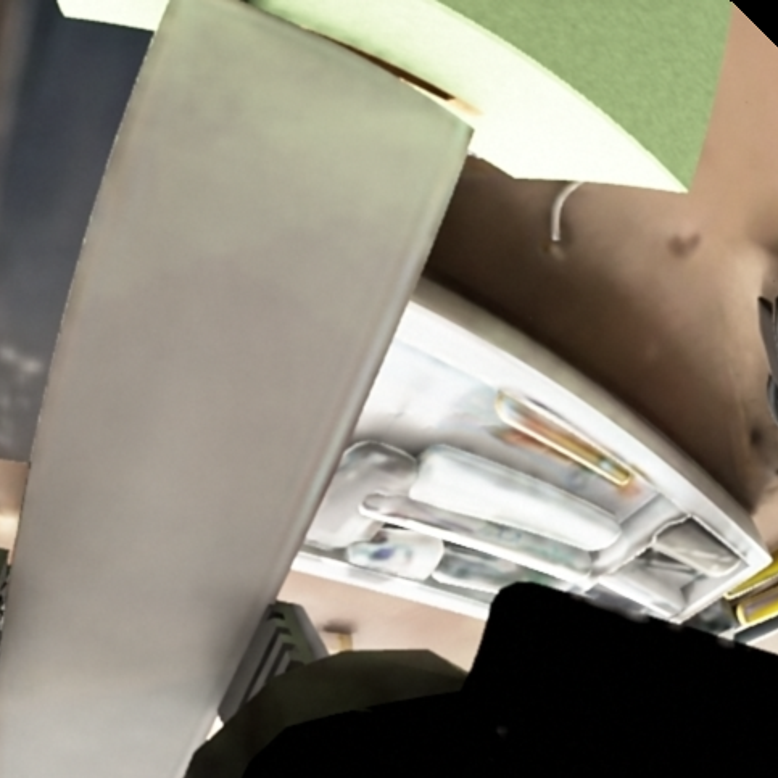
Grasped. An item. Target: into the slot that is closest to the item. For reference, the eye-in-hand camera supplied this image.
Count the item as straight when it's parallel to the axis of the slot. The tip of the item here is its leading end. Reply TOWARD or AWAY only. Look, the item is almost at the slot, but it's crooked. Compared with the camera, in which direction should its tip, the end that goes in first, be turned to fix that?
TOWARD
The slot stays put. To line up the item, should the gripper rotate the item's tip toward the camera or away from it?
Rotate the tip 2.7° toward the camera.
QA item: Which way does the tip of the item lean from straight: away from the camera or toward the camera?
The tip leans 2.7° away from the camera.
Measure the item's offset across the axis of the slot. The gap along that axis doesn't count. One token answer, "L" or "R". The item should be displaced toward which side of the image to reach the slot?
L
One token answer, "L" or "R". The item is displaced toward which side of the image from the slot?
R
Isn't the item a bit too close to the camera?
Yes
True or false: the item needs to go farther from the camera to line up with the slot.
True
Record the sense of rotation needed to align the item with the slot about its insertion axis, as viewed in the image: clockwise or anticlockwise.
anticlockwise
